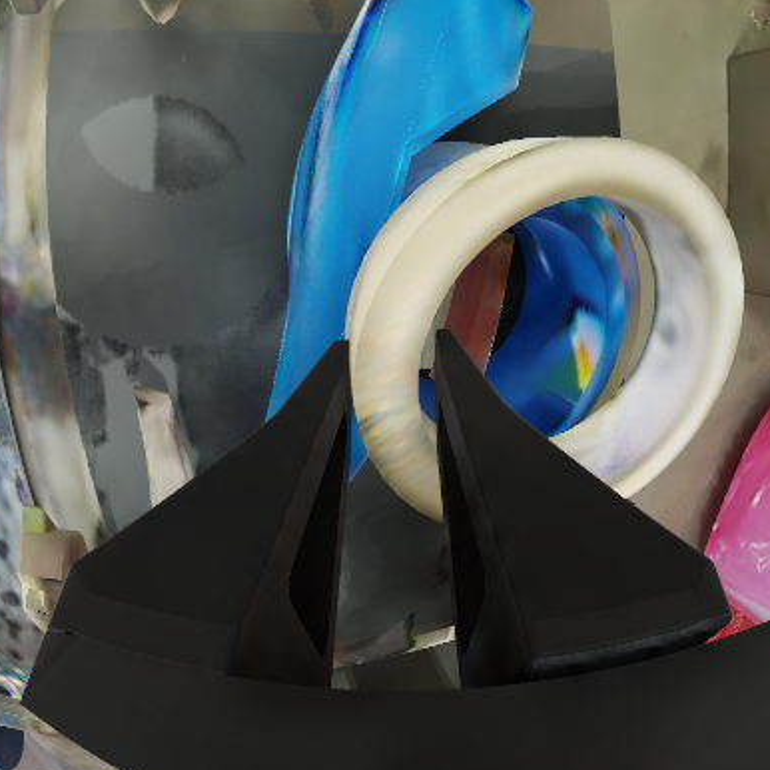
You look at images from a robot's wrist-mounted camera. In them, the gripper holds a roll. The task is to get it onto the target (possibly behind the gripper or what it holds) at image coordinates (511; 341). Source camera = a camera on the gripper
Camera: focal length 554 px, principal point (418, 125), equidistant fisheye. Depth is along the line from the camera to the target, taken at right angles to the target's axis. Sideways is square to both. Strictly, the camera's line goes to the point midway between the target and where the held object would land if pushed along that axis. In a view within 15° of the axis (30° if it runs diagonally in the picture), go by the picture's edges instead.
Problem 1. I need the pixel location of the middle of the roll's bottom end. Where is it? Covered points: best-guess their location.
(540, 325)
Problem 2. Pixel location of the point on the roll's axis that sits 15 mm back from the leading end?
(569, 345)
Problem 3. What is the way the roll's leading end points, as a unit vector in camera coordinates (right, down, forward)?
[-0.26, 0.01, 0.96]
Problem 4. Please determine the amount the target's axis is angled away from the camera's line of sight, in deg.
33
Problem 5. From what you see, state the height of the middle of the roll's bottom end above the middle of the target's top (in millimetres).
16.4
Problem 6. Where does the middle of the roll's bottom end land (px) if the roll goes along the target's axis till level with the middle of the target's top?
(511, 310)
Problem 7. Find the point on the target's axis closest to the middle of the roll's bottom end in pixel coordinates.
(540, 359)
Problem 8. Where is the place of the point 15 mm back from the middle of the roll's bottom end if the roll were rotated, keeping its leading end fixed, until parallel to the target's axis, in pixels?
(572, 341)
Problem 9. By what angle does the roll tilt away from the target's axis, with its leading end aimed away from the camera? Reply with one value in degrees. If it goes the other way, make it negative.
0
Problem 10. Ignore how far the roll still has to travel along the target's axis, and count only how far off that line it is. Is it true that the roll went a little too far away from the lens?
No
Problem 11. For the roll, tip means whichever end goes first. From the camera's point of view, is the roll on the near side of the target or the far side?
The near side.
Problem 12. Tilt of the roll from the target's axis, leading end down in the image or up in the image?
up
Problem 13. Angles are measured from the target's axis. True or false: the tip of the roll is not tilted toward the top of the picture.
False
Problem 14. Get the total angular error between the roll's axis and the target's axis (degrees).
4
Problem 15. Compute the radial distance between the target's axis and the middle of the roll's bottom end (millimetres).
9.4
